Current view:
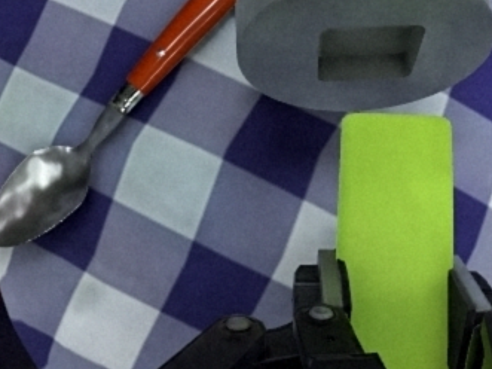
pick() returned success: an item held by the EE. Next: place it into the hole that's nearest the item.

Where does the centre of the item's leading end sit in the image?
[393, 132]
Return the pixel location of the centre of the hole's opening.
[368, 54]
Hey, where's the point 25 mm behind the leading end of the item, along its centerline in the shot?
[393, 206]
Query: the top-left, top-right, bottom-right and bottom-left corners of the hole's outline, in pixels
[319, 28], [427, 25], [409, 77], [317, 81]
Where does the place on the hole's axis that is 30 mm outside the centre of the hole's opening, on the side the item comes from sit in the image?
[380, 133]
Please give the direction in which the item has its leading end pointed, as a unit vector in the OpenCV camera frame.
[0.07, -0.98, 0.21]
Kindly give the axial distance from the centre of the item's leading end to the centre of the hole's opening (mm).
30 mm
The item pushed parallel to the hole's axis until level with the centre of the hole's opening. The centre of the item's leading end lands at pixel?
[381, 54]
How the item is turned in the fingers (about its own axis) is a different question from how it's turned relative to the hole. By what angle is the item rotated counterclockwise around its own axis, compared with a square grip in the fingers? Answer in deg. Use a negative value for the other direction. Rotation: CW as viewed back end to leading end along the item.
7
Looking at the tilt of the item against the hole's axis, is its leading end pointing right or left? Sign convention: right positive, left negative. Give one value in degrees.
8
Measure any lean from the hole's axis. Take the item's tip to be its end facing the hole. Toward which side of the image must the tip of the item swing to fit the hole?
Left
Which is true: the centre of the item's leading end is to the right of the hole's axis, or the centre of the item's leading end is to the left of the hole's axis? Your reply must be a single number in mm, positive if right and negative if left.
4
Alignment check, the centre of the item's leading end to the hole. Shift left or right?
left
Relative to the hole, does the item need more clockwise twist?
Yes.
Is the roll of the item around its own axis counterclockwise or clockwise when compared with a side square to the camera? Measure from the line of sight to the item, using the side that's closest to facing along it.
clockwise
